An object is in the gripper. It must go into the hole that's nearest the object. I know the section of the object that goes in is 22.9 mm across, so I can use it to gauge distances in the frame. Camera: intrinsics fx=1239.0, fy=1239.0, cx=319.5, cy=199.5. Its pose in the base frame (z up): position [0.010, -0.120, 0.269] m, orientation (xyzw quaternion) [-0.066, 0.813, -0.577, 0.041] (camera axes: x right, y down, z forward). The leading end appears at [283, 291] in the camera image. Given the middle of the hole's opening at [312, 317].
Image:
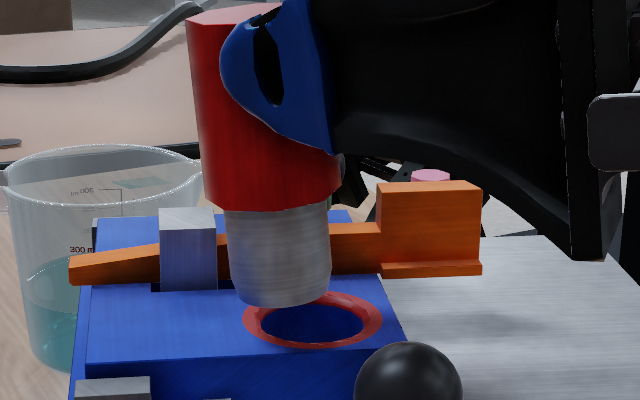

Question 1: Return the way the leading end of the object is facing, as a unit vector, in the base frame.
[-0.10, 0.03, -0.99]
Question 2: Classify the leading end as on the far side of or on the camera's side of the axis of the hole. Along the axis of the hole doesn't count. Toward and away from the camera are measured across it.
camera's side
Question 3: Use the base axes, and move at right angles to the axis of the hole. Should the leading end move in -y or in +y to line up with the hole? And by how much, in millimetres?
-y, 8.3 mm
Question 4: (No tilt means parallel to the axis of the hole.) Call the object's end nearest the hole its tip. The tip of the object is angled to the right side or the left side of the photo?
It is angled to the right side.
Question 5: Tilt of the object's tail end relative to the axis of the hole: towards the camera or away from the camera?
away
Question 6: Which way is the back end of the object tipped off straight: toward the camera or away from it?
The back end is tipped away from the camera.
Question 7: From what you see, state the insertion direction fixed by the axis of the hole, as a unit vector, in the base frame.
[0.00, 0.00, -1.00]
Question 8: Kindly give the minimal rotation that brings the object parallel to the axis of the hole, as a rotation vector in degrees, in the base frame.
[-2, -6, 0]
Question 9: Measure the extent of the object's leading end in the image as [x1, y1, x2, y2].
[237, 275, 329, 309]
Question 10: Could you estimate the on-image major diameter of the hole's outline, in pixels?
110 px
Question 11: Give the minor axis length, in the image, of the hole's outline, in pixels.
46 px
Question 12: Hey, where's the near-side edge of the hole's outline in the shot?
[312, 342]
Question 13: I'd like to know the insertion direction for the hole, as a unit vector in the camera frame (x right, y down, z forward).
[-0.01, 0.94, 0.33]
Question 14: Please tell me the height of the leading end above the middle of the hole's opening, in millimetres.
9.7 mm
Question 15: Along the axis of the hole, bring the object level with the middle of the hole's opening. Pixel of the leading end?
[283, 330]
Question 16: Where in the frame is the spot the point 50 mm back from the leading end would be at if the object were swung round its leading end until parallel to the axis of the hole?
[283, 76]
